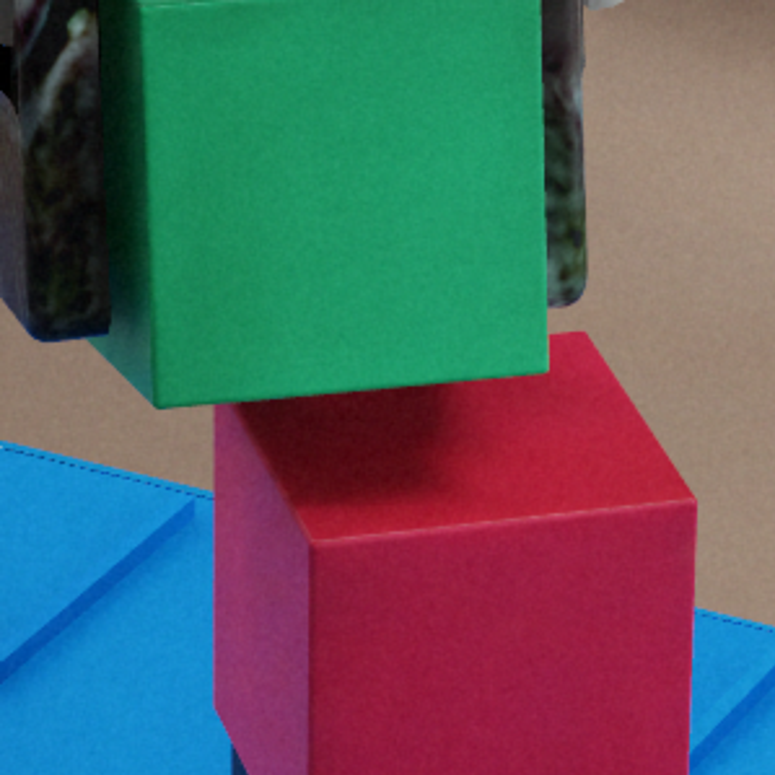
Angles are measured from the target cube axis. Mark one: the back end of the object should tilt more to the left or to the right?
right
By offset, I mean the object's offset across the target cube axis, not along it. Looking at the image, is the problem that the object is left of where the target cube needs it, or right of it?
It's left of it.
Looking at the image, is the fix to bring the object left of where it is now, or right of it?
The fix is to bring it right.
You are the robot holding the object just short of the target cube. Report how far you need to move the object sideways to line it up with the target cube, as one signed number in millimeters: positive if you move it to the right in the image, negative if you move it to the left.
+13 mm
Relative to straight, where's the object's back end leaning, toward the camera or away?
It's leaning away from the camera.
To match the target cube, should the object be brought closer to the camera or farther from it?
Farther
